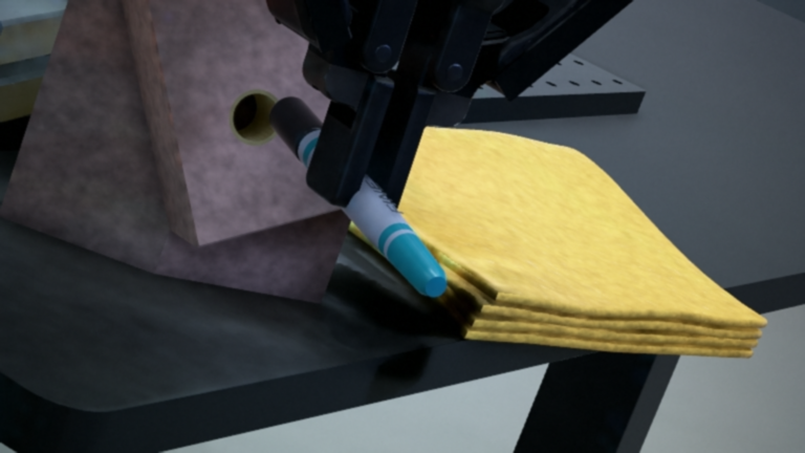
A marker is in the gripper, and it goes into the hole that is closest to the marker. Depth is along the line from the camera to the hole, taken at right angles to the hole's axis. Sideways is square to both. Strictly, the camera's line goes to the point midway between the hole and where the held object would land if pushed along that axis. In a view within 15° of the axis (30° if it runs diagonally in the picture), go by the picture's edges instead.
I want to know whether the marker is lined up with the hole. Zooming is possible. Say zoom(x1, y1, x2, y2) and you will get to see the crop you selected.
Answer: zoom(210, 20, 340, 150)
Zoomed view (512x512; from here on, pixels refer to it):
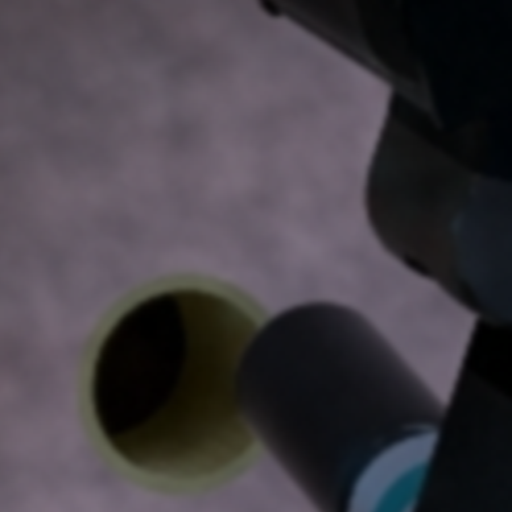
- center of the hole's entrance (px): x=183, y=384
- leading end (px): x=304, y=369
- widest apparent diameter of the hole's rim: 191 px
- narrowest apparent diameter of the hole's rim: 179 px
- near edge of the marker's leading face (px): x=237, y=343
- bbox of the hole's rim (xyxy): [92, 290, 274, 478]
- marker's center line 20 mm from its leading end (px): x=396, y=475
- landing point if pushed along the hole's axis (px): x=216, y=331

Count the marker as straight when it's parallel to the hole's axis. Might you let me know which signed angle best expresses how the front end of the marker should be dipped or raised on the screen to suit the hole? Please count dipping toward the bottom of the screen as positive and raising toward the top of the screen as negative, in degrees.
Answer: +13.3°

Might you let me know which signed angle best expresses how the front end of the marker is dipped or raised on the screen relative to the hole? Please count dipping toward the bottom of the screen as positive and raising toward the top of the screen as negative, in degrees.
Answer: -13.3°

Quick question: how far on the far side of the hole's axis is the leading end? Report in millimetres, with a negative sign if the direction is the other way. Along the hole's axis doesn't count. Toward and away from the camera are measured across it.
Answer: 0.7

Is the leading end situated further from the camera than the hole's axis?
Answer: yes

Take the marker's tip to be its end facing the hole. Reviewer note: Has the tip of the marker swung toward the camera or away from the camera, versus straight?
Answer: The tip has swung 8.6° toward the camera.
